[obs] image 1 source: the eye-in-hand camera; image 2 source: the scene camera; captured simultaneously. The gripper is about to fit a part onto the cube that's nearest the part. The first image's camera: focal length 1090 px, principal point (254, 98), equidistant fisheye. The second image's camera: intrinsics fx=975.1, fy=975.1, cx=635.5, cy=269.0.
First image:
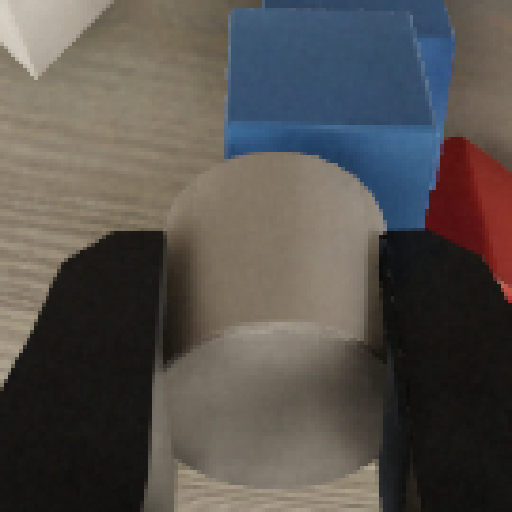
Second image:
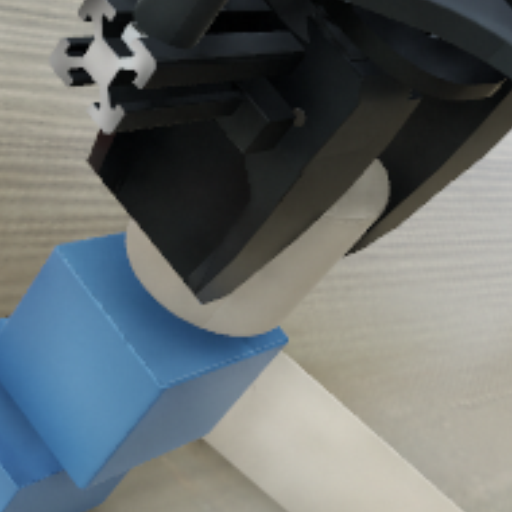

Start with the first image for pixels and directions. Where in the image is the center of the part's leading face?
(275, 237)
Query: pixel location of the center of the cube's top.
(325, 213)
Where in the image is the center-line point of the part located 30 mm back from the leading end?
(277, 412)
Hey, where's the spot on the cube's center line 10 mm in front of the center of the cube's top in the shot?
(329, 265)
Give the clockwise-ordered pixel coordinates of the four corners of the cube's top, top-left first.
(223, 123), (441, 128), (414, 291), (221, 289)
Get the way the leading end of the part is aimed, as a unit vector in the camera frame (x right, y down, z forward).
[0.00, -0.55, 0.84]
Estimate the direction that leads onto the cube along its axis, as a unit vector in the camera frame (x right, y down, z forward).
[0.00, -0.57, 0.82]
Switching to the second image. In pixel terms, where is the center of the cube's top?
(181, 294)
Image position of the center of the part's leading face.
(213, 267)
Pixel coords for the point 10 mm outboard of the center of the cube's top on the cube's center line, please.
(210, 256)
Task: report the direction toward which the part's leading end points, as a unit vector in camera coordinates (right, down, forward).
[-0.68, 0.60, 0.43]
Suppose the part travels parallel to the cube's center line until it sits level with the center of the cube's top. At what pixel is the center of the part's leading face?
(206, 276)
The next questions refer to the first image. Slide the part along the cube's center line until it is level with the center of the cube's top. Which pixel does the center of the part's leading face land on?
(274, 224)
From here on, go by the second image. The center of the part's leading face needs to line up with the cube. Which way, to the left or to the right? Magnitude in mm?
Left, 1.4 mm
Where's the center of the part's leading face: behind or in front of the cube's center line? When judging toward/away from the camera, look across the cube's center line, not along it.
Behind
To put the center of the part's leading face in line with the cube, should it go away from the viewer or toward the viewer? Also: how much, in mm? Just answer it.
Toward, 6.9 mm
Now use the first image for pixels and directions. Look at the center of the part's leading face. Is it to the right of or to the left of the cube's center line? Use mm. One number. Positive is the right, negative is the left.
-6.8
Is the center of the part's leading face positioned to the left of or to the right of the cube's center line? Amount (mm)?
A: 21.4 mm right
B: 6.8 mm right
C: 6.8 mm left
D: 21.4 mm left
C
